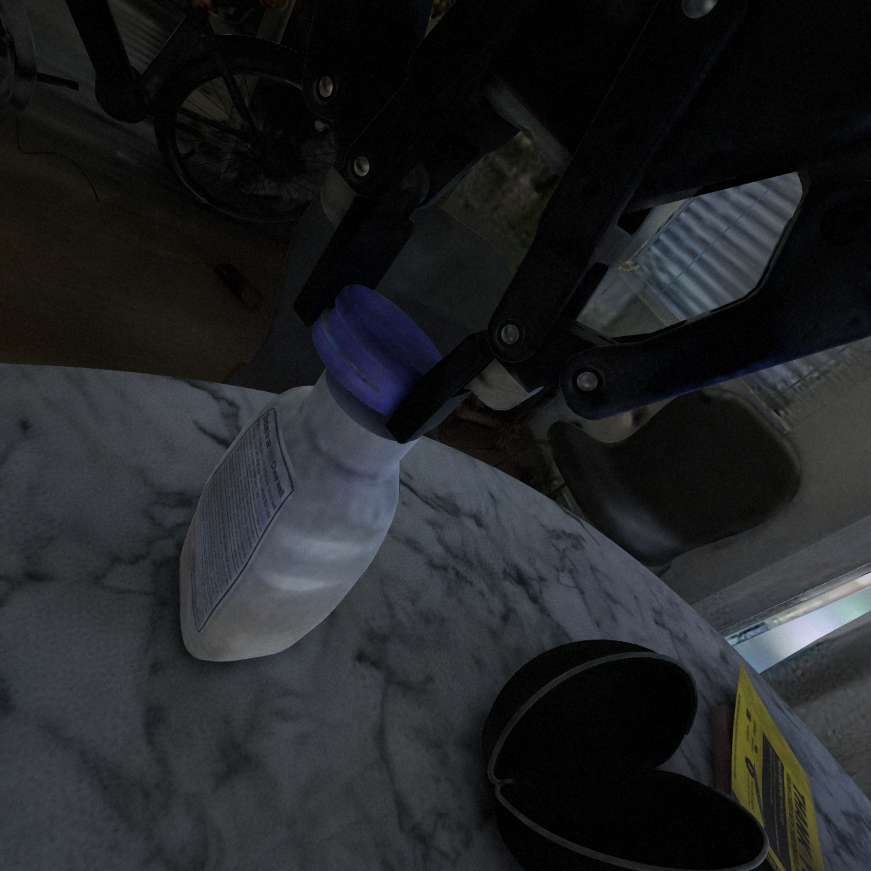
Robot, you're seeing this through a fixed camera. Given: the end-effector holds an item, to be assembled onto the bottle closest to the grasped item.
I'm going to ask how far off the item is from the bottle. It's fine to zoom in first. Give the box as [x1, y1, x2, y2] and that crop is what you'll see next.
[240, 270, 480, 510]
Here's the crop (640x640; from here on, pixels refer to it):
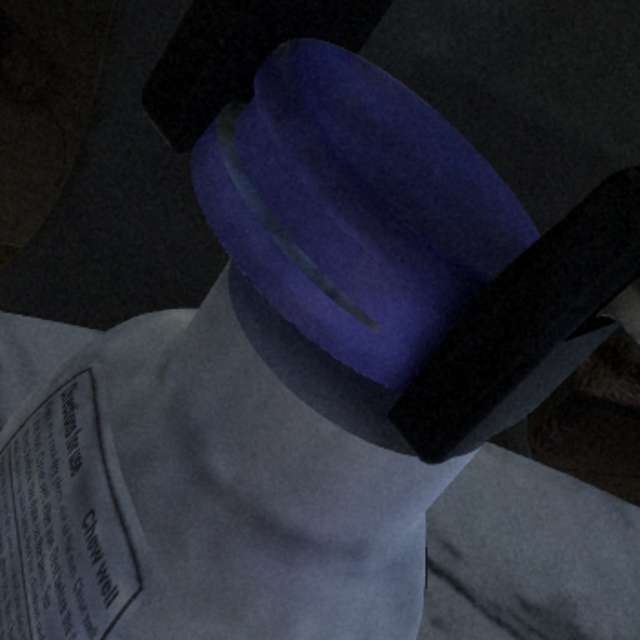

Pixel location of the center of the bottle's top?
(371, 335)

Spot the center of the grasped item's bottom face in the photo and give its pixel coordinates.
(340, 263)

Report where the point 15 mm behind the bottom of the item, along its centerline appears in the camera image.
(429, 166)

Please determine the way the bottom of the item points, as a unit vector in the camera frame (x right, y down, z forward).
[-0.68, 0.62, 0.38]

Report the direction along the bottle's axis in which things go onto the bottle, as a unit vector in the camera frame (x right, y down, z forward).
[-0.57, 0.63, 0.53]

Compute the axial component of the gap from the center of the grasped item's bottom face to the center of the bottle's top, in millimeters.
4 mm

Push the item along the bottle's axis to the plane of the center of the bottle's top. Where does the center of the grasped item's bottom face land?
(320, 291)

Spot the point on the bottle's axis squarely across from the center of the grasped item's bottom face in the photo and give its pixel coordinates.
(391, 307)

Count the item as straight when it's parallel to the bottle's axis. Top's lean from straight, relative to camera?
8° away from the camera.

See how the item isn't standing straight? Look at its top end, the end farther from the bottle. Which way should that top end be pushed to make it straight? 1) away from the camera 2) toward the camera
2

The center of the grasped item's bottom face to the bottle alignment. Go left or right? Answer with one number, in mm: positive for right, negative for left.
7

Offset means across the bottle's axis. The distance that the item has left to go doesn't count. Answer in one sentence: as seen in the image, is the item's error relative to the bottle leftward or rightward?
Its error is leftward.

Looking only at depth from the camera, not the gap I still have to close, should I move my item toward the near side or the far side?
Toward the near side.

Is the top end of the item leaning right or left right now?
Right

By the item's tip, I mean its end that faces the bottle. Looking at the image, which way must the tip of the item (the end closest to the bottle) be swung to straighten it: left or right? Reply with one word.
right
